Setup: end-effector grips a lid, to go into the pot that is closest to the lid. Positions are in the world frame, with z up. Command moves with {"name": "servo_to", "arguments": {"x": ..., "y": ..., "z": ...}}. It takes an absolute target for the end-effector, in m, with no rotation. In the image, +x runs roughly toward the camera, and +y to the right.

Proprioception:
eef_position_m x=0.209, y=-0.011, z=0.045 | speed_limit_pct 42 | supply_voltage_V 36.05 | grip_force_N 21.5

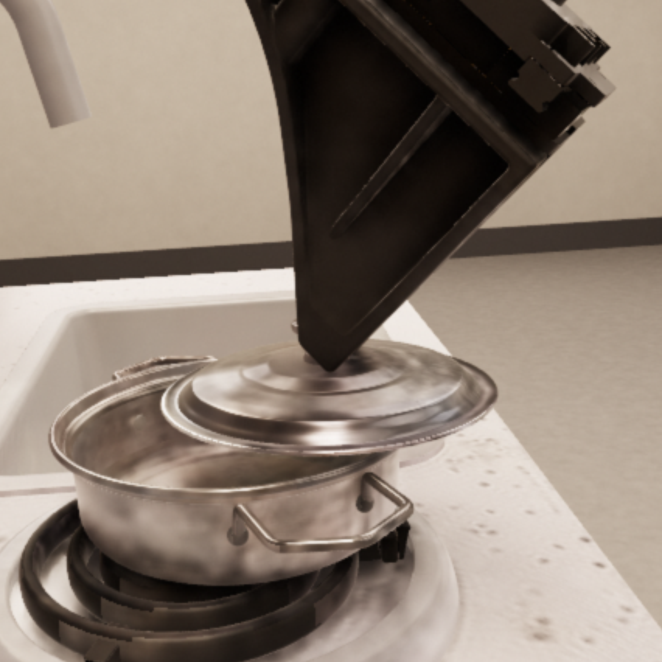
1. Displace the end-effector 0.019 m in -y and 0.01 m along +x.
{"name": "servo_to", "arguments": {"x": 0.219, "y": -0.030, "z": 0.045}}
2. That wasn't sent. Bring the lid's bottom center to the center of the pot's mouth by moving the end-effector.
{"name": "servo_to", "arguments": {"x": 0.212, "y": -0.037, "z": 0.042}}
